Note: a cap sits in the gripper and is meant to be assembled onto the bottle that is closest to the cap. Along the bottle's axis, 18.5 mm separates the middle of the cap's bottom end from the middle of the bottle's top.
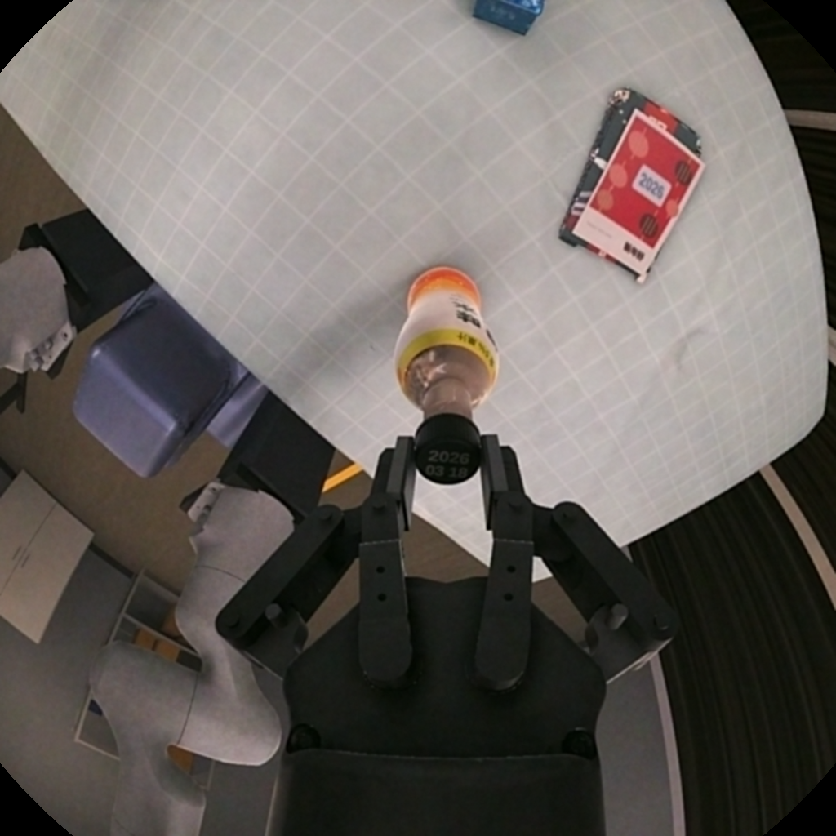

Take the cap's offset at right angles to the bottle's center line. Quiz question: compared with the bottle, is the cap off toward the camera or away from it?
Toward it

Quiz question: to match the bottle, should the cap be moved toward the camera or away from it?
Away from it
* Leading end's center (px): (447,439)
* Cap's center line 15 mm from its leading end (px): (447,461)
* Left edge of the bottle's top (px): (423,420)
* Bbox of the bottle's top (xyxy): [423, 399, 472, 438]
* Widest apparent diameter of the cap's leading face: 66 px
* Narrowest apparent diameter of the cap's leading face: 51 px
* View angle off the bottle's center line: 37.6°
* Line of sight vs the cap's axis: 39.9°
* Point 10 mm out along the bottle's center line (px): (448,432)
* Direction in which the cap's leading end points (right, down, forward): [0.06, -0.60, 0.80]
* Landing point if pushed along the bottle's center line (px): (447,415)
